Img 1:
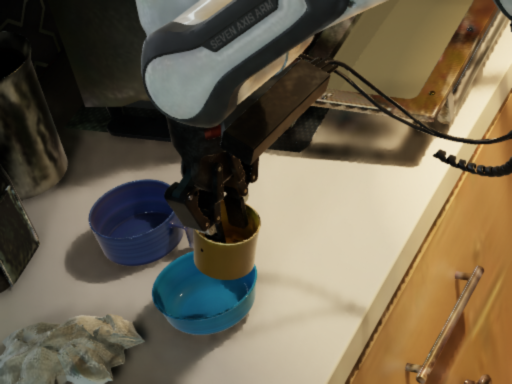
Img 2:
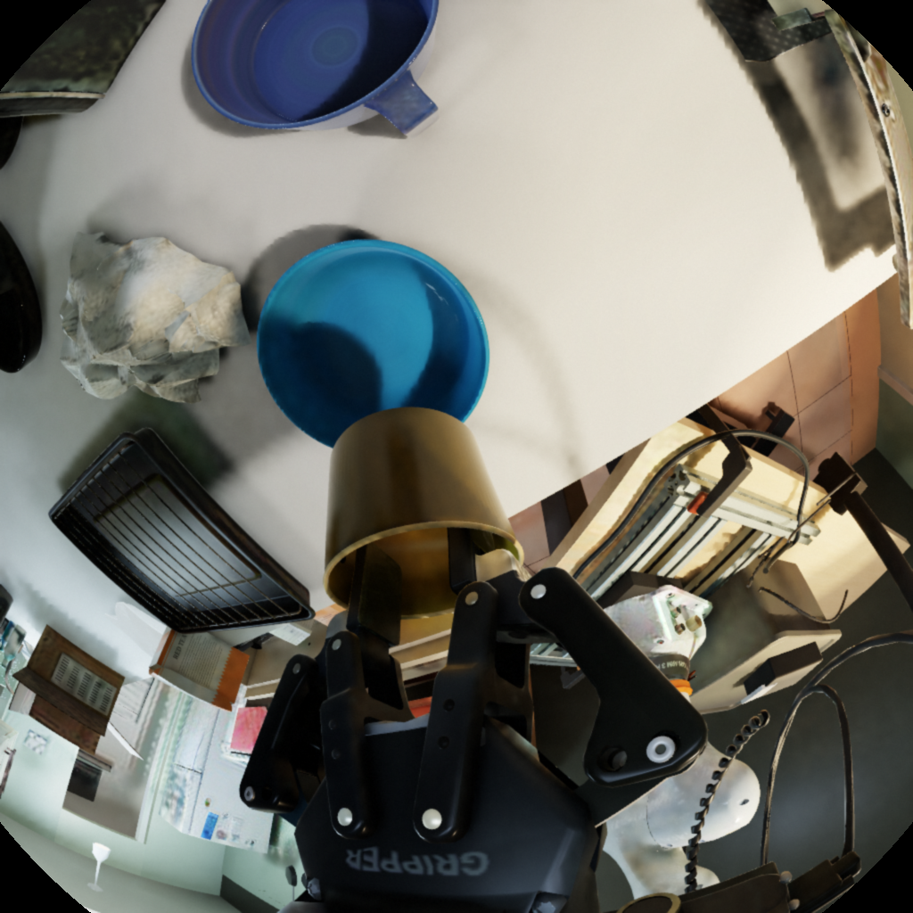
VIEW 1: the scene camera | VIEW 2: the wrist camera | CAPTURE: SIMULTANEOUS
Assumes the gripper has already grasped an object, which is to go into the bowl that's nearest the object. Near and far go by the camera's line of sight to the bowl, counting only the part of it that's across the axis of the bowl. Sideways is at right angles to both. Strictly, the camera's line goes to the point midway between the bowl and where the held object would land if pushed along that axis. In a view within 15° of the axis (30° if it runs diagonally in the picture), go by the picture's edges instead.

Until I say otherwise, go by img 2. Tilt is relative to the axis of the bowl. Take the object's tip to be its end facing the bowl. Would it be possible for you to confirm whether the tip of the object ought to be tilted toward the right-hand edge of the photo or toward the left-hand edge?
It ought to be tilted toward the right-hand edge.
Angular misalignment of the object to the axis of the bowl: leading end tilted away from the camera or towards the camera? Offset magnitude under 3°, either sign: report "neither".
Towards
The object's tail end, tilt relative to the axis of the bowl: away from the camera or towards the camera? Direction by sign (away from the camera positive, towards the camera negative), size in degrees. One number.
4.4
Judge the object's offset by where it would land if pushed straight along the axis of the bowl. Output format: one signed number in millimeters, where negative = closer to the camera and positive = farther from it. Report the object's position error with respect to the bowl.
20.1
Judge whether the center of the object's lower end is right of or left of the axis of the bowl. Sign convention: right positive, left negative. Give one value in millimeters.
31.2
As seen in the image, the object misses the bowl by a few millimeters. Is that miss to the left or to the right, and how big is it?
To the right, 31.2 mm
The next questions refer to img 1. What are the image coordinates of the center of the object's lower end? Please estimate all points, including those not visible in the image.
(224, 259)
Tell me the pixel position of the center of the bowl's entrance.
(204, 282)
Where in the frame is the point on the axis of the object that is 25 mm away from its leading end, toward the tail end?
(225, 242)
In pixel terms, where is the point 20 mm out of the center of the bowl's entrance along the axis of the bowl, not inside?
(199, 268)
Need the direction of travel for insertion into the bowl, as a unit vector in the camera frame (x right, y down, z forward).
[0.22, 0.77, 0.60]
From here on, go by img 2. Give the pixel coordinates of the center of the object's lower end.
(405, 464)
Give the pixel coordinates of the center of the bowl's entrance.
(366, 361)
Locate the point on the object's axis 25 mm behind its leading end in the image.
(412, 511)
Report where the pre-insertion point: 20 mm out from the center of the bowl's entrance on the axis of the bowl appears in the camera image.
(357, 380)
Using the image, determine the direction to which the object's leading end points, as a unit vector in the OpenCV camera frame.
[-0.20, -0.72, 0.67]
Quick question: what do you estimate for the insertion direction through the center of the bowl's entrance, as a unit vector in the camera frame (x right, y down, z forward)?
[0.02, -0.61, 0.79]
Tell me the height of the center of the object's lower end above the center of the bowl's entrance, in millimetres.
41.2
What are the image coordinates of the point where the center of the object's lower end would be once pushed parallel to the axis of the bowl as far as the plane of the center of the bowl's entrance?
(415, 414)
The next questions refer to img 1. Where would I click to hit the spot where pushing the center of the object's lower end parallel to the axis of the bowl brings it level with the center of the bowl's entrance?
(233, 288)
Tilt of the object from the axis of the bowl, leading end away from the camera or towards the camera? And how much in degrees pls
6.5° away
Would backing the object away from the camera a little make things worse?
No
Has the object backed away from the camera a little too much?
No
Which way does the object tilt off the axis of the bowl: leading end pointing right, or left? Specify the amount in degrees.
14.1° left
